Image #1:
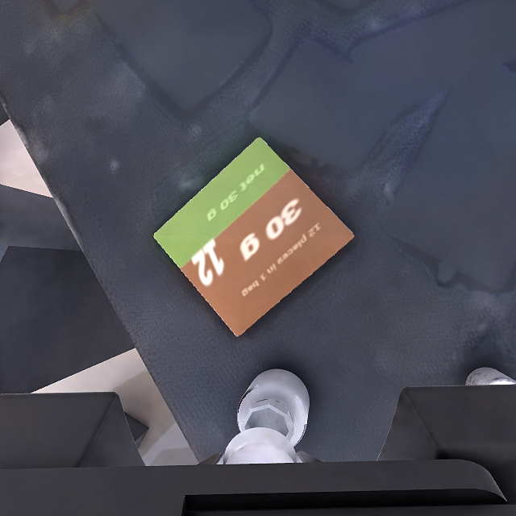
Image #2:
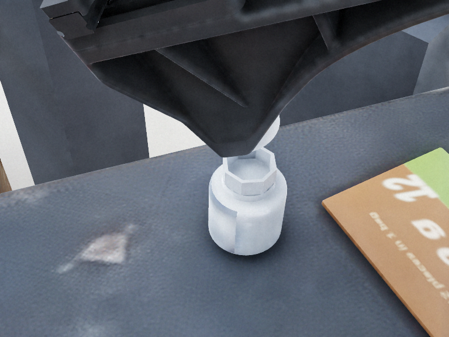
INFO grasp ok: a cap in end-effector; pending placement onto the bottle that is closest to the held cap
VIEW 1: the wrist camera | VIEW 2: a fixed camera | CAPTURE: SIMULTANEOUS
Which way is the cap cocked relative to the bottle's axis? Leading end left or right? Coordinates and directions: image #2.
right
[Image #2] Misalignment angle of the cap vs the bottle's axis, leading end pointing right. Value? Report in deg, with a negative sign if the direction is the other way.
9
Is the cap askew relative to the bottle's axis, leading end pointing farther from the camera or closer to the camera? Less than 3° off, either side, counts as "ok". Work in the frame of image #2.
farther
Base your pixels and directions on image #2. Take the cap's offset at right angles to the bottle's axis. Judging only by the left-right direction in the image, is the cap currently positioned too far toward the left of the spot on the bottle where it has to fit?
Yes
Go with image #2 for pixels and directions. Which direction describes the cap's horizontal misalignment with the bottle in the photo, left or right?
Left
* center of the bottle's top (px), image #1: (266, 430)
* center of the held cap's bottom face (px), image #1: (260, 459)
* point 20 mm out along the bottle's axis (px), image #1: (259, 452)
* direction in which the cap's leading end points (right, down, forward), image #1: [0.00, -0.12, 0.99]
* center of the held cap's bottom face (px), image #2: (243, 126)
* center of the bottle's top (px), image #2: (249, 162)
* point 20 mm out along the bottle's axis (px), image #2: (251, 126)
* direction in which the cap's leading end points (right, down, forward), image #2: [0.16, 0.56, 0.81]
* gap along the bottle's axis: 19.4 mm
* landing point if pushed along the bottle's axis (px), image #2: (241, 161)
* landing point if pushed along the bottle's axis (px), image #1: (267, 438)
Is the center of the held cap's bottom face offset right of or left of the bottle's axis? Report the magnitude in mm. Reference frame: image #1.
right, 1.0 mm
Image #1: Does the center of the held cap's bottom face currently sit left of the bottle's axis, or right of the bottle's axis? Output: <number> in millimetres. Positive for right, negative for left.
1.0
